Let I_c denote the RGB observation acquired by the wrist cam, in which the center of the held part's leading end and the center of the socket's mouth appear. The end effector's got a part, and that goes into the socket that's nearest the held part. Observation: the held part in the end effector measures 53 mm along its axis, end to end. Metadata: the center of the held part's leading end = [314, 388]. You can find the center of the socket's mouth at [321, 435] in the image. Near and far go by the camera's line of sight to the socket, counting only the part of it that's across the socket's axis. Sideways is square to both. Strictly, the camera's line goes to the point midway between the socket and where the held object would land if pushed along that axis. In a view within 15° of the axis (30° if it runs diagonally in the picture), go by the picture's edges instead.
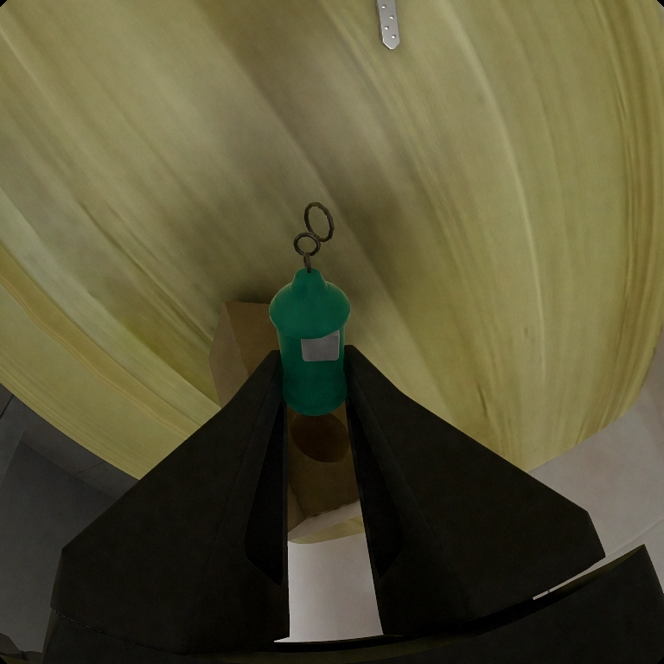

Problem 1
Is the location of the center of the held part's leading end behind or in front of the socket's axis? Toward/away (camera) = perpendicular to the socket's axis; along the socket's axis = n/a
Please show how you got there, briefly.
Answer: Leading end at [314, 388], socket at [321, 435]
Gap along the axis ≈ 21.8 mm
Pushed straight in, it lands at [289, 428]
Its miss has a component of 12.8 px toward the viewer
Scale that way ≈ 2.23 px/mm
Offset = 12.8 / 2.23 = 5.7 mm
So: In front
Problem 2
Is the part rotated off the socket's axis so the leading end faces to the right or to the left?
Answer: Right
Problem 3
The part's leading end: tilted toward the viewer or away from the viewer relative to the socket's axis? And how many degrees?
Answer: 18 degrees away
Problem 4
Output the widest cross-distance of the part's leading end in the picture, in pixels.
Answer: 65
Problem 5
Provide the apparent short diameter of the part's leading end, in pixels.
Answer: 53
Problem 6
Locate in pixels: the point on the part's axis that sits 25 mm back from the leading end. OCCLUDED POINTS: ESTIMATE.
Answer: [310, 325]
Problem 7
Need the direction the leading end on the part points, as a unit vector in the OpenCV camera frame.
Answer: [0.00, 0.72, 0.70]
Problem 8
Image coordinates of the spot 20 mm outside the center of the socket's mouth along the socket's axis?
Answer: [347, 401]
